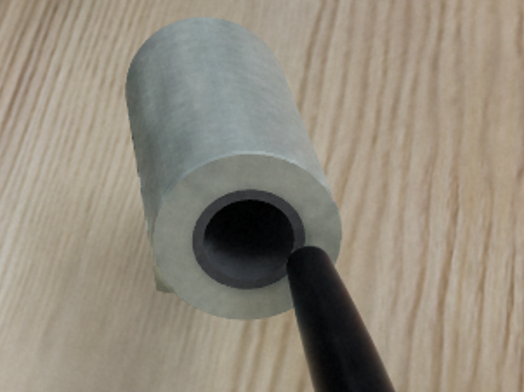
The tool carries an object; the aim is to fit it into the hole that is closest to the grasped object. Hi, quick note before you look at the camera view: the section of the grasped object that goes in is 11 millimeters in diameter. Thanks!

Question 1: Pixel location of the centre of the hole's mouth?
(249, 240)
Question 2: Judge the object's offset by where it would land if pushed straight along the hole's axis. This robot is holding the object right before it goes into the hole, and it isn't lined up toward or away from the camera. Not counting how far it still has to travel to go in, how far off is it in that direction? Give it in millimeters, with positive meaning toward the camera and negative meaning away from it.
-2 mm
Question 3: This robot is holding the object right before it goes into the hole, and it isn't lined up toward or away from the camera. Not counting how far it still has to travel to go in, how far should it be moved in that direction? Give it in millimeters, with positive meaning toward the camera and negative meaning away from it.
+2 mm
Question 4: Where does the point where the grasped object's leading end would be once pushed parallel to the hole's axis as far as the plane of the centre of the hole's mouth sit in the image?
(298, 236)
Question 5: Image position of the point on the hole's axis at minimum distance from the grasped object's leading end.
(255, 263)
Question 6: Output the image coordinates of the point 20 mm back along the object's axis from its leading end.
(329, 325)
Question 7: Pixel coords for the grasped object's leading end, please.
(306, 258)
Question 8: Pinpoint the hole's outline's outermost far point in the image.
(261, 278)
